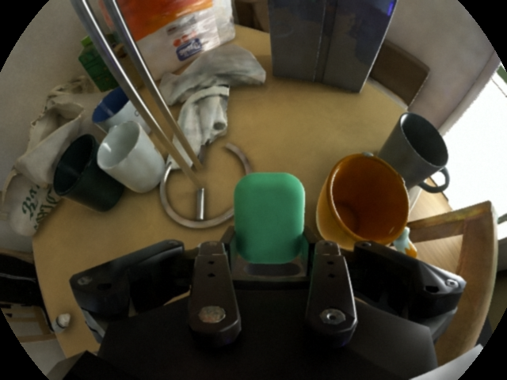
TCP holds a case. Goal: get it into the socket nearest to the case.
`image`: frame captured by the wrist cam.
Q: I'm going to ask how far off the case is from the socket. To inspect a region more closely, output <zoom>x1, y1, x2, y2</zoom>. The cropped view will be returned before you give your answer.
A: <zoom>140, 120, 380, 360</zoom>
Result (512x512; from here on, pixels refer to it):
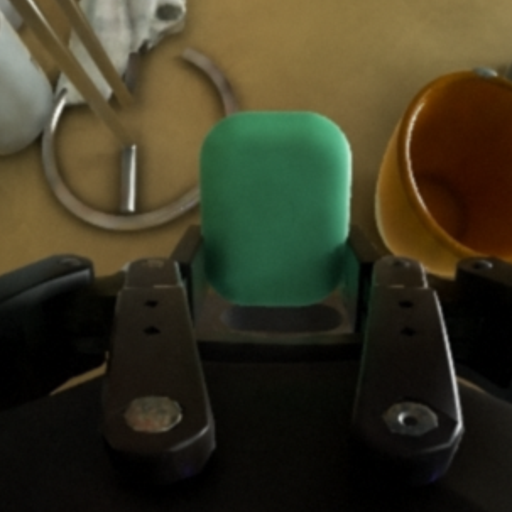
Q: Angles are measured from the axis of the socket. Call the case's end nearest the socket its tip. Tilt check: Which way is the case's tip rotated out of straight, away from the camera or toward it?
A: The tip is rotated 3° away from the camera.
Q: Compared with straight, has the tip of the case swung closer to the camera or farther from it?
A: farther
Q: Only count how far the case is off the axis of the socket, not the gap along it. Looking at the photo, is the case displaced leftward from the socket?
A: Yes
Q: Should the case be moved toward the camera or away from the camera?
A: away from the camera
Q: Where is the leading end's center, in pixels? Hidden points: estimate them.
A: (273, 301)
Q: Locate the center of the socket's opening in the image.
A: (282, 317)
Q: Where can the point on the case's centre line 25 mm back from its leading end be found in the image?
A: (274, 229)
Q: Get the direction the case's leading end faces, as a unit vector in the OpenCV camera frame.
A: [0.01, 0.99, 0.11]
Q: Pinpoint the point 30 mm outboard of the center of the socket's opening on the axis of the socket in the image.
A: (284, 246)
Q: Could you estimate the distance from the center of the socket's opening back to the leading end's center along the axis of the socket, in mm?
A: 18.8 mm
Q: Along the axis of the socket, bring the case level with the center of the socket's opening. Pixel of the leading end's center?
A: (271, 350)
